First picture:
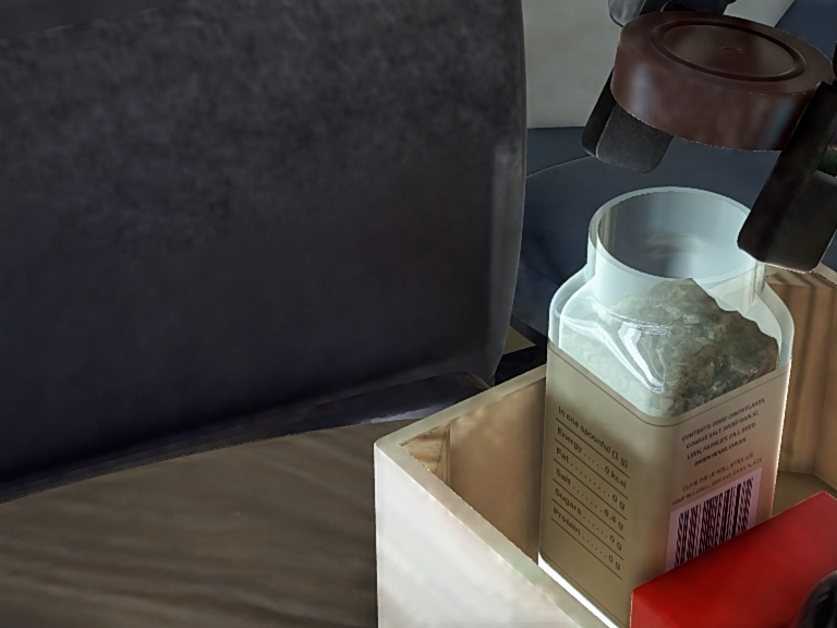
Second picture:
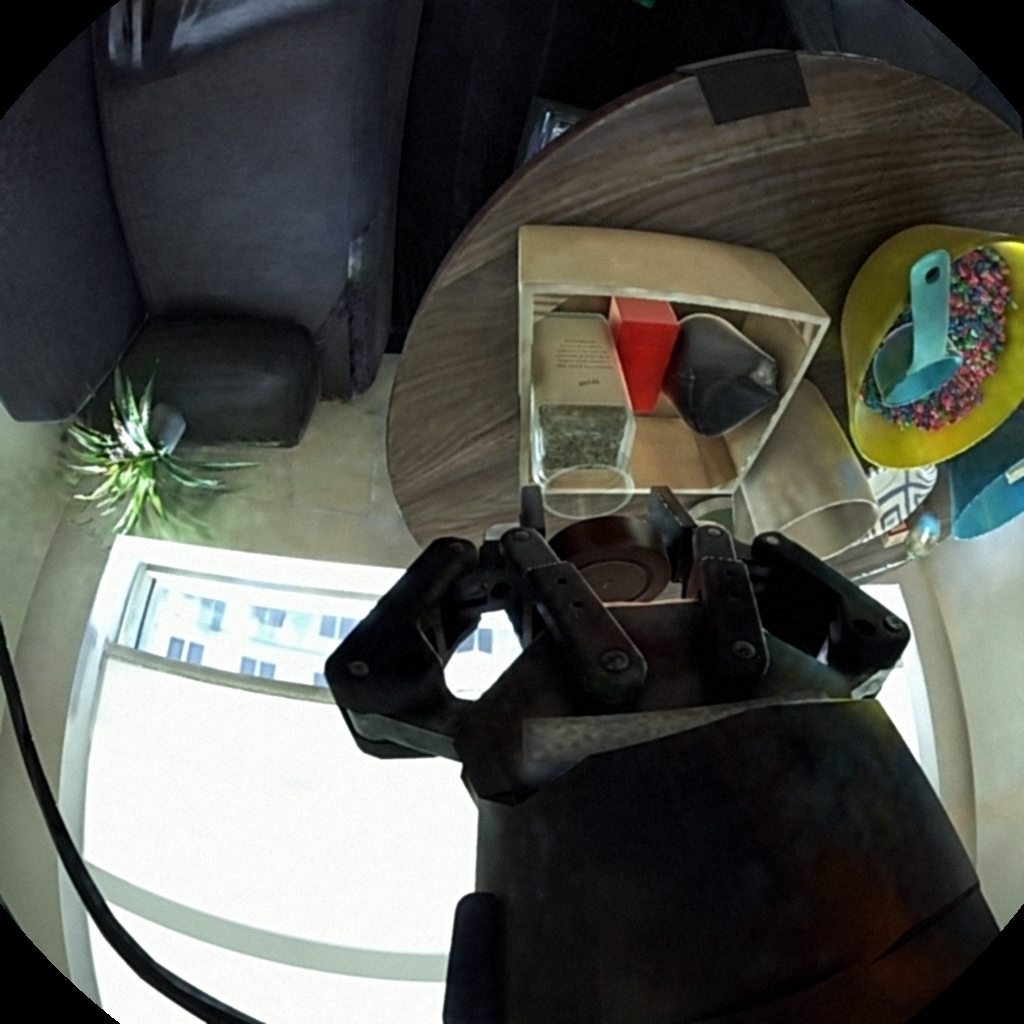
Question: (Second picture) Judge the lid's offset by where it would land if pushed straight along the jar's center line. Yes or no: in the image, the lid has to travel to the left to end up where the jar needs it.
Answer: Yes
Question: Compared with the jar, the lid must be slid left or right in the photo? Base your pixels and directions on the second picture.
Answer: Left
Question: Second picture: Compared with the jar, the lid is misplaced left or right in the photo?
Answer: Right
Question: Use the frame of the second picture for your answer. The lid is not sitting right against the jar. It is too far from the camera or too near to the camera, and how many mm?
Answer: Too near to the camera, by 4.5 mm.
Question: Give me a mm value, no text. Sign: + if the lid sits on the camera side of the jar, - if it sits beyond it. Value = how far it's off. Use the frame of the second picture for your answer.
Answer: 4.5
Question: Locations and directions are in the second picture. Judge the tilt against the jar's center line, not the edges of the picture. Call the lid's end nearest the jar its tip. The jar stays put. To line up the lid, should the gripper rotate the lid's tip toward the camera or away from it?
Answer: Rotate the tip 10° toward the camera.
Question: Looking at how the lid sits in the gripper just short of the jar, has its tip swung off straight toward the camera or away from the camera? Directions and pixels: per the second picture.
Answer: Its tip has swung 10° away from the camera.
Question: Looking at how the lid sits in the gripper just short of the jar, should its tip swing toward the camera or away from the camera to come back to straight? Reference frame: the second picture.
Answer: Its tip should swing 10° toward the camera.
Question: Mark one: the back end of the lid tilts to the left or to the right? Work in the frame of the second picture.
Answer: right
